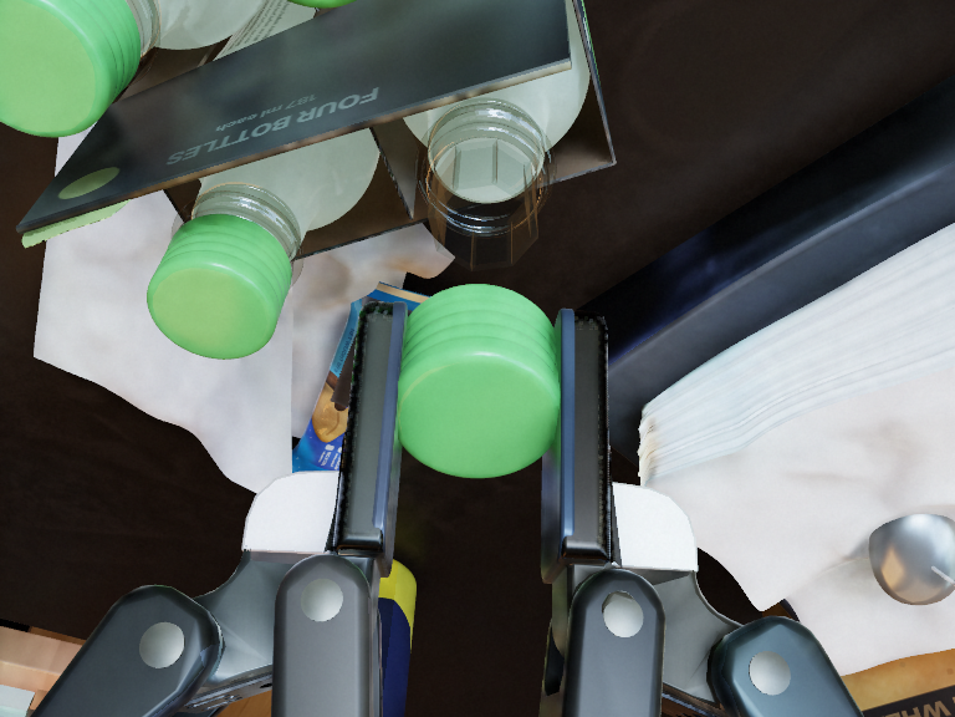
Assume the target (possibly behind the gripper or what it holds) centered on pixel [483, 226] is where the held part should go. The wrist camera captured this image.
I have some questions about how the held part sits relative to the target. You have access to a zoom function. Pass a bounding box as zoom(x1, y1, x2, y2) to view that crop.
zoom(220, 130, 640, 550)
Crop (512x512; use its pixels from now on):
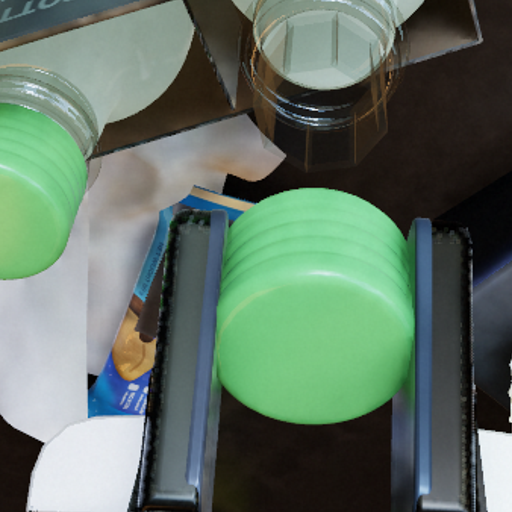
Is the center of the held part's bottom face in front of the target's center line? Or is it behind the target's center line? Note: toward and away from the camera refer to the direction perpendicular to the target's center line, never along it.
Behind
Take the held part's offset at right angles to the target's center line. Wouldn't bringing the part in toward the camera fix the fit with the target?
Yes
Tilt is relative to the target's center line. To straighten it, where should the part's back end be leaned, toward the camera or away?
It should be leaned away from the camera.
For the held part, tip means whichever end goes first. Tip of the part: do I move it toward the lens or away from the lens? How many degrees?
Toward the lens, 3°
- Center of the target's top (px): (320, 118)
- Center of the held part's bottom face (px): (314, 265)
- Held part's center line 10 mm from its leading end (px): (313, 314)
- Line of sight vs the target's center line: 33°
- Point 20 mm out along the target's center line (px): (316, 200)
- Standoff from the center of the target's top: 28 mm
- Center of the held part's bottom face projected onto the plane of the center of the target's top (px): (319, 143)
